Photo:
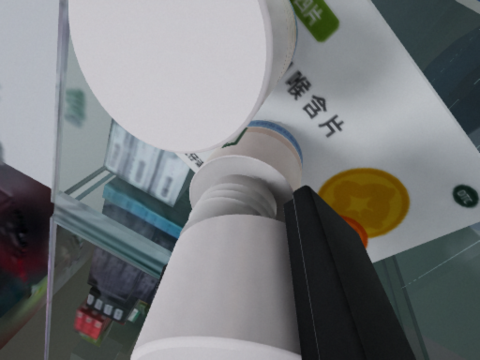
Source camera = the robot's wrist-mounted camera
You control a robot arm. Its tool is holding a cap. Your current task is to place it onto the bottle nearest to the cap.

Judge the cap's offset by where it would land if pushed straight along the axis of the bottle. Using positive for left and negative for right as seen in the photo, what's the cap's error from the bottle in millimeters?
-8 mm
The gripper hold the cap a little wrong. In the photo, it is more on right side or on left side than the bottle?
Right side
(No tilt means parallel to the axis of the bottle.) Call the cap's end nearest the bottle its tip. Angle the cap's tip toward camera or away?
away
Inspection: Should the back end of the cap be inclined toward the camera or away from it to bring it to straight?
The back end should be inclined 4° toward the camera.
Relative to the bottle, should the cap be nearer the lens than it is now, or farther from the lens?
Farther
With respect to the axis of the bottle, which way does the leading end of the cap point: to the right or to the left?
left
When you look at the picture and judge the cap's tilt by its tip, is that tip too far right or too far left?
The tip is too far left.
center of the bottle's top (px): (220, 253)
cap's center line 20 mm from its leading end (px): (238, 351)
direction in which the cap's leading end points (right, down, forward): [0.12, -0.60, 0.79]
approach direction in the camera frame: [0.25, -0.50, 0.83]
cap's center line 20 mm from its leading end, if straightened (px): (226, 344)
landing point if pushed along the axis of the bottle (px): (251, 257)
